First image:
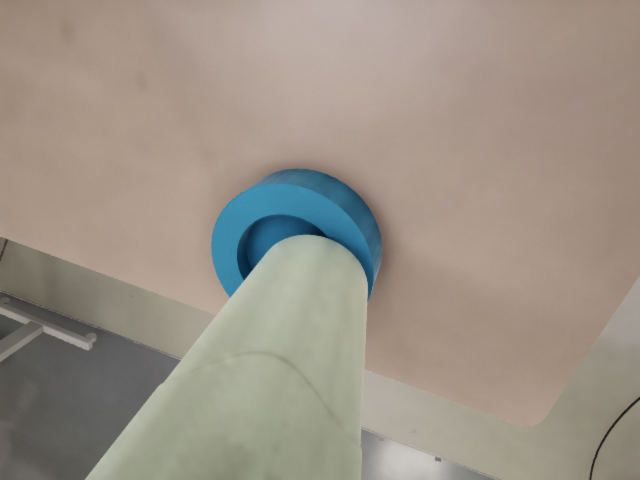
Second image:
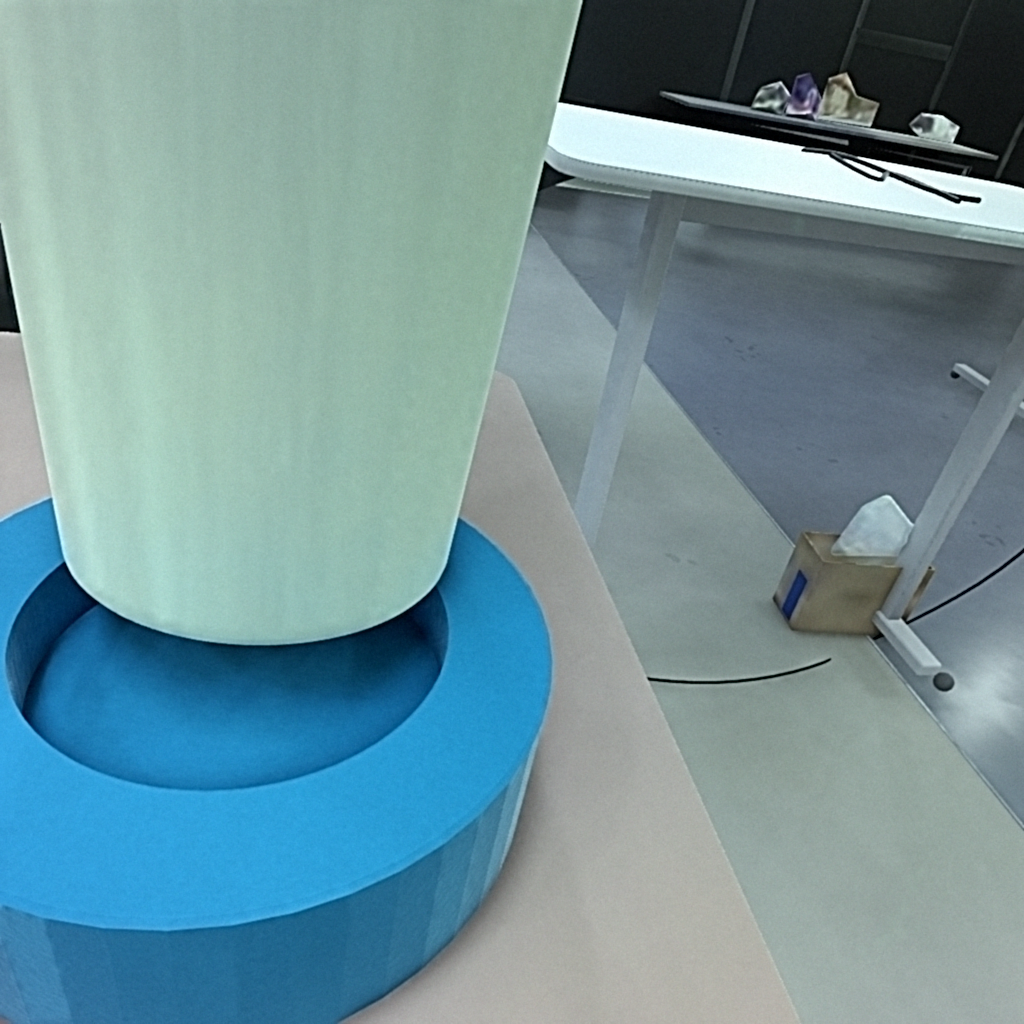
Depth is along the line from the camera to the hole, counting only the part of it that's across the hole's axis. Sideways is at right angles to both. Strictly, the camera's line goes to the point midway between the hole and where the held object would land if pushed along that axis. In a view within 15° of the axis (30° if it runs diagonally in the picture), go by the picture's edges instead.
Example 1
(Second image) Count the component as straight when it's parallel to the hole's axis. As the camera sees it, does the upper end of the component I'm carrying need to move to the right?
No
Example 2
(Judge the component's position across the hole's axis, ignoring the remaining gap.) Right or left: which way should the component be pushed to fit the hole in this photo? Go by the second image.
It should be pushed to the left.
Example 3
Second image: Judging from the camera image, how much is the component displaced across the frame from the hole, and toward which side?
4.3 mm toward the right
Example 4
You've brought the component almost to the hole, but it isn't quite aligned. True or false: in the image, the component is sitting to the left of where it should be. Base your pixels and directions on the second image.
False
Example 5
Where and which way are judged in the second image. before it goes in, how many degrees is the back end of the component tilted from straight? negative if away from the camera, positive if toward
-6°
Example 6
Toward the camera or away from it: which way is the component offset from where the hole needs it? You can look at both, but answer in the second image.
Away
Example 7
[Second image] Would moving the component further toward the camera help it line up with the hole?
Yes
